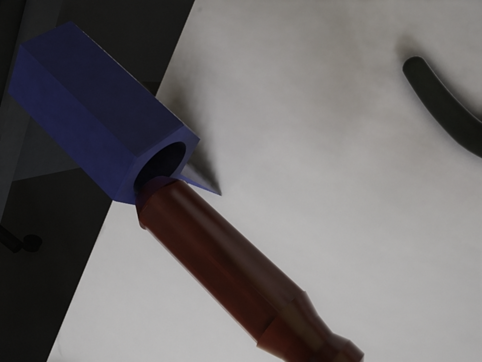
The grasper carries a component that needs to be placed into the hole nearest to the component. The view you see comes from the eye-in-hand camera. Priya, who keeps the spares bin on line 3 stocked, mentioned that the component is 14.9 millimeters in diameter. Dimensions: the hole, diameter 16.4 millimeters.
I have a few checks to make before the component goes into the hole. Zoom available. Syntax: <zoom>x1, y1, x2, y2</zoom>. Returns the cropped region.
<zoom>70, 130, 300, 360</zoom>
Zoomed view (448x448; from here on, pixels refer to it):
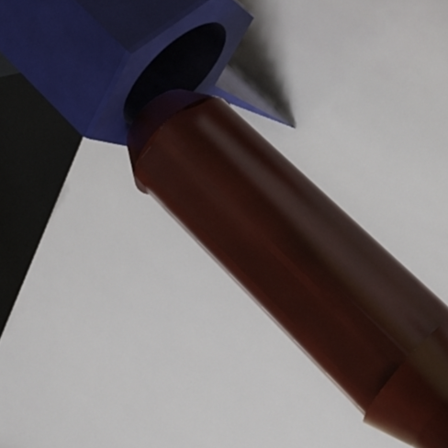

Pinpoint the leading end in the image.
(155, 117)

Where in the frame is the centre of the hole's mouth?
(176, 74)

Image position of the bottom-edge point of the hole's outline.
(127, 122)

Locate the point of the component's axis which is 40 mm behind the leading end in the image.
(391, 347)

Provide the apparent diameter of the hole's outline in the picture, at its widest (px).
136 px

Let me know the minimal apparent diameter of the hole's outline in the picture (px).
51 px

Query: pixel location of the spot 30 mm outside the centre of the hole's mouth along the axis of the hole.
(355, 246)

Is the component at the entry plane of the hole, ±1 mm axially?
Yes

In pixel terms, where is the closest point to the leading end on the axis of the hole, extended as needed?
(181, 80)

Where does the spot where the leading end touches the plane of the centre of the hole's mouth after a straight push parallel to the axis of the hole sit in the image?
(149, 112)

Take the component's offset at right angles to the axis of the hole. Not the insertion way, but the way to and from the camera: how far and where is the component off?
2.6 mm too far from the camera

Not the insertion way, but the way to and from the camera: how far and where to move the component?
2.6 mm closer to the camera

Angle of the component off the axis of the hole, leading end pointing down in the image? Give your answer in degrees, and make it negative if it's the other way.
1

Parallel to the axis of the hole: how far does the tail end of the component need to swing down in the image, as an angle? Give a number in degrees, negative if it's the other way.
1

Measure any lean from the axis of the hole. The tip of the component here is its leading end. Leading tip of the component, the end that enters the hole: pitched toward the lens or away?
Away

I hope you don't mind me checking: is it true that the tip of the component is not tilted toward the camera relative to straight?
Yes
